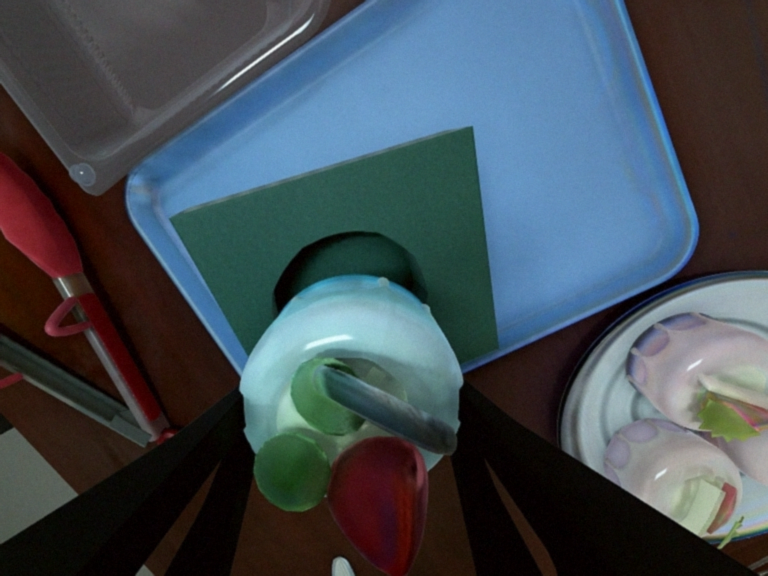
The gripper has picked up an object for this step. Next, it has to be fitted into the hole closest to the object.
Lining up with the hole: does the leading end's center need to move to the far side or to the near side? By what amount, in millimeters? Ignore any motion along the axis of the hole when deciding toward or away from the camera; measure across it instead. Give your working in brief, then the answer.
Leading end at (356, 356), hole at (354, 308)
Gap along the axis ≈ 21.8 mm
Pushed straight in, it lands at (347, 329)
Its miss has a component of 16.7 px to the far side
Scale that way ≈ 1.96 px/mm
Offset = 16.7 / 1.96 = 8.5 mm
Answer: 8.5 mm to the near side
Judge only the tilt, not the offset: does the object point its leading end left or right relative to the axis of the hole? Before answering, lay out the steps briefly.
Leading end at (356, 356)
50 mm back along its center line: (351, 464)
If it were straight, that would be at (394, 471)
The difference has a component of 36.8 px left
At about 4.23 px/mm, that's 36.8 / 4.23 = 8.7 mm
Its tail end leans asin(8.7 / 50) = 10° that way, so its leading end points right
Answer: Right
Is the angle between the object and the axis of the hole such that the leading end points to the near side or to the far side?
Far side
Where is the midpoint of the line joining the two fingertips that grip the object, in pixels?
(355, 385)
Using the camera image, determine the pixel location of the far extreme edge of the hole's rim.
(375, 367)
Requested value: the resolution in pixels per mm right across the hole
2.3
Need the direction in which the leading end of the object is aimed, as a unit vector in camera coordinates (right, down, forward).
[-0.06, -0.31, 0.95]
